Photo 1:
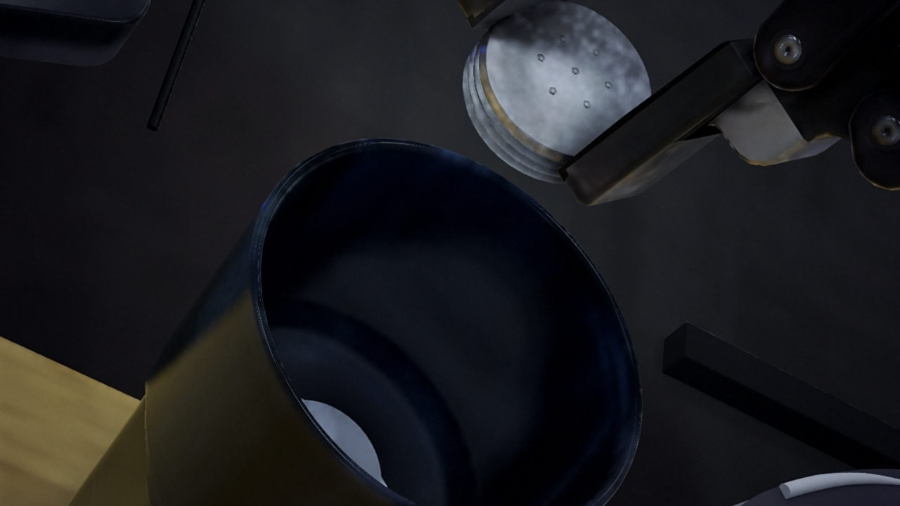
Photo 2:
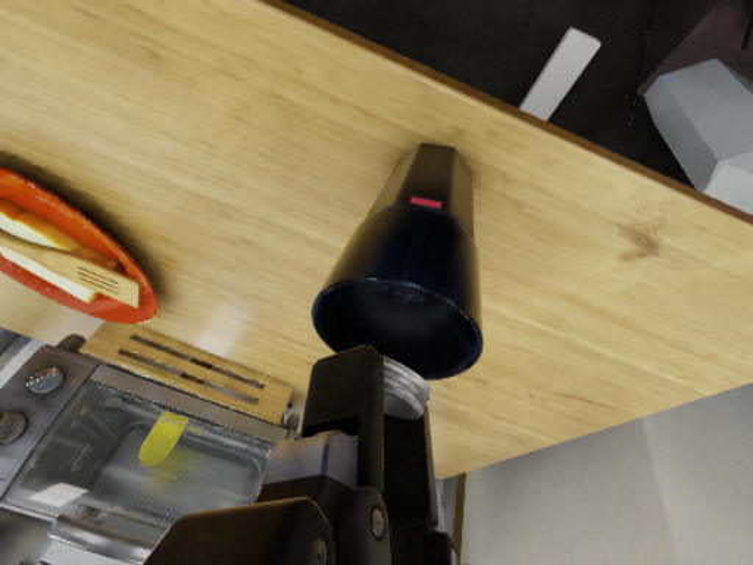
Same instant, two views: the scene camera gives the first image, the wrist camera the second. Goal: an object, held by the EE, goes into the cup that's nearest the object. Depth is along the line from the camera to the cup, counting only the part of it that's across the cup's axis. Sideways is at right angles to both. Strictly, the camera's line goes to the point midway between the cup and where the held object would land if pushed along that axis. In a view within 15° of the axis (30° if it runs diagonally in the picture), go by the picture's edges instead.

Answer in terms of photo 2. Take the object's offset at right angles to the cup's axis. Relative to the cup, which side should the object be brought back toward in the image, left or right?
Left
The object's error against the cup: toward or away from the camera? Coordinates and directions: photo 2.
Toward
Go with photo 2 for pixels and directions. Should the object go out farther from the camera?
Yes
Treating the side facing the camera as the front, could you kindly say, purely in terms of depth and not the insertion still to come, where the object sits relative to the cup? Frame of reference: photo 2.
In front of it
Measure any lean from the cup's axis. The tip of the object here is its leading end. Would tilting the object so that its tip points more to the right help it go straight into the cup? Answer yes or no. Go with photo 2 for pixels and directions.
no
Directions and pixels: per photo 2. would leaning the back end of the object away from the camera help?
no
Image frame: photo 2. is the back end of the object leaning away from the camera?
yes
